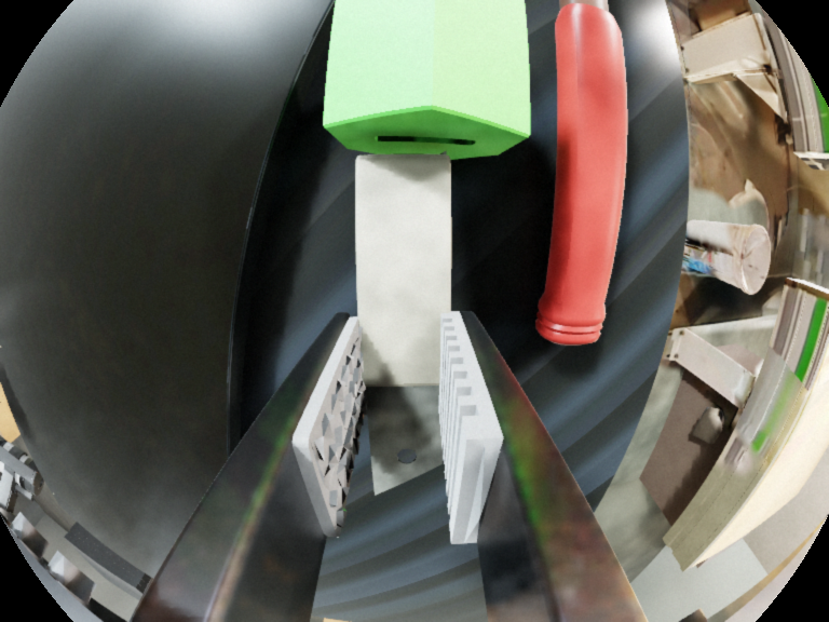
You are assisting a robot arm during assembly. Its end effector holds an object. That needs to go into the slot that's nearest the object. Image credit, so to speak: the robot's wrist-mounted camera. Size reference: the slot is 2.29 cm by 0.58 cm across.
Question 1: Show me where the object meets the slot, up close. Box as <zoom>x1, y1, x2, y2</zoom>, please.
<zoom>180, 0, 590, 410</zoom>
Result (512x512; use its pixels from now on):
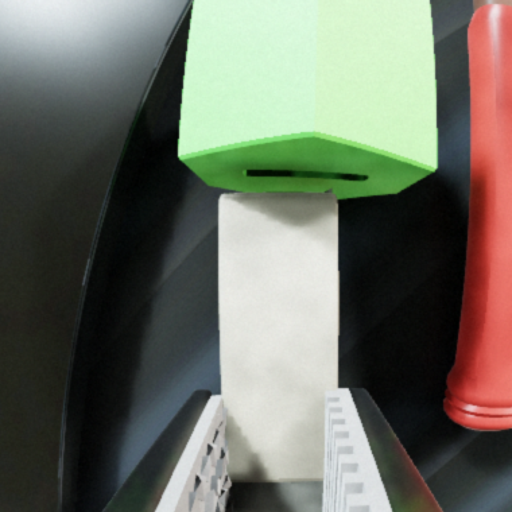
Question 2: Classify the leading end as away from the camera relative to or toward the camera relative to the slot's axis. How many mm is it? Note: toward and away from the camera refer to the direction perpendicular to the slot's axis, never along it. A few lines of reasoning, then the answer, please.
Leading end at (280, 186), slot at (305, 174)
Gap along the axis ≈ 3.7 mm
Pushed straight in, it lands at (281, 165)
Its miss has a component of 8.1 px toward the camera
Scale that way ≈ 1.26 px/mm
Offset = 8.1 / 1.26 = 6.4 mm
Final answer: Toward, 6.4 mm
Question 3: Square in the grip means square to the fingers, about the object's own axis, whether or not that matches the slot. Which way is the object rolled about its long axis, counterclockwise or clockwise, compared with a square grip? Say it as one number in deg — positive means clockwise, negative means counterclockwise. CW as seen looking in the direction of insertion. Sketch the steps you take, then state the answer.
Across its leading end, its midline runs from (225, 186) to (335, 188)
Square in the fingers, that would run from (225, 187) to (335, 187)
So it's rolled about 2° clockwise
Final answer: 2
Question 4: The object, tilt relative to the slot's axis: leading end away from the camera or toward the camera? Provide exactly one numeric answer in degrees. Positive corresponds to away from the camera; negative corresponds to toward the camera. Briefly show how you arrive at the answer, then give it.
If it were straight, the object would be seen about 79° from end-on
It's seen about 72° from end-on
Its tail end leans 79 - 72 = 7° toward the camera, so its leading end points away from the camera
Final answer: 7
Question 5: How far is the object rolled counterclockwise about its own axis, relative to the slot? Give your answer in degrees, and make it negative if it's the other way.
-2
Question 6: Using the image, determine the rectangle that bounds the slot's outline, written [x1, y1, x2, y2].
[241, 169, 370, 181]
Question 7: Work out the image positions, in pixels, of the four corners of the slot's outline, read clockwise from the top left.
(241, 169), (370, 175), (364, 181), (244, 176)
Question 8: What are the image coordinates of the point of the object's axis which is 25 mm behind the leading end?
(277, 333)
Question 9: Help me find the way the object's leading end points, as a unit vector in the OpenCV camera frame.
[0.02, -0.98, -0.19]
